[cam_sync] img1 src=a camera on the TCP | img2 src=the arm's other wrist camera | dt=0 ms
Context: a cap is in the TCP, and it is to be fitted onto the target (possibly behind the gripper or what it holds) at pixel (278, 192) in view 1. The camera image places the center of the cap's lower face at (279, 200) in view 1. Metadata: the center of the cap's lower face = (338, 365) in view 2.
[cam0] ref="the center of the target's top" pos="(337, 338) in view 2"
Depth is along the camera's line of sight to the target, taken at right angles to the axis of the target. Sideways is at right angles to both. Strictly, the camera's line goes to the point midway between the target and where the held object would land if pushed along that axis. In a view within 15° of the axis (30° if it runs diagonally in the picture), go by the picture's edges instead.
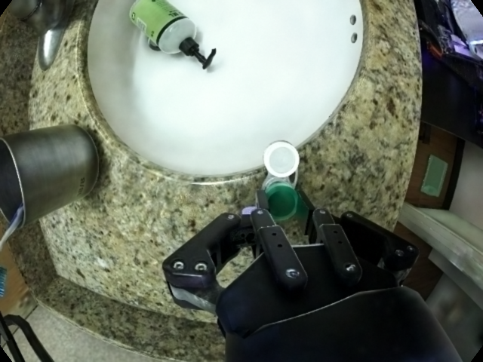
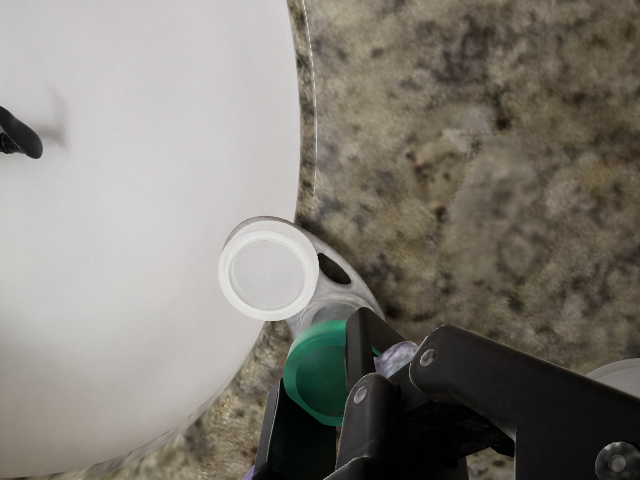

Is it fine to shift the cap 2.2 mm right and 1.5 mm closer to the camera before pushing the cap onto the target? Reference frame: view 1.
Yes. It's already straight, so go ahead.
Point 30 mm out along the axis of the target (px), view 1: (285, 205)
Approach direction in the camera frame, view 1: [0.00, -0.26, 0.96]
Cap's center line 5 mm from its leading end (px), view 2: (337, 374)
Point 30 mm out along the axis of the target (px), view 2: (330, 392)
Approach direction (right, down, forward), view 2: [0.09, -0.32, 0.94]
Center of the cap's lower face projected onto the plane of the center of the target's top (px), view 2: (340, 345)
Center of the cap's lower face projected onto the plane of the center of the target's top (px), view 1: (277, 195)
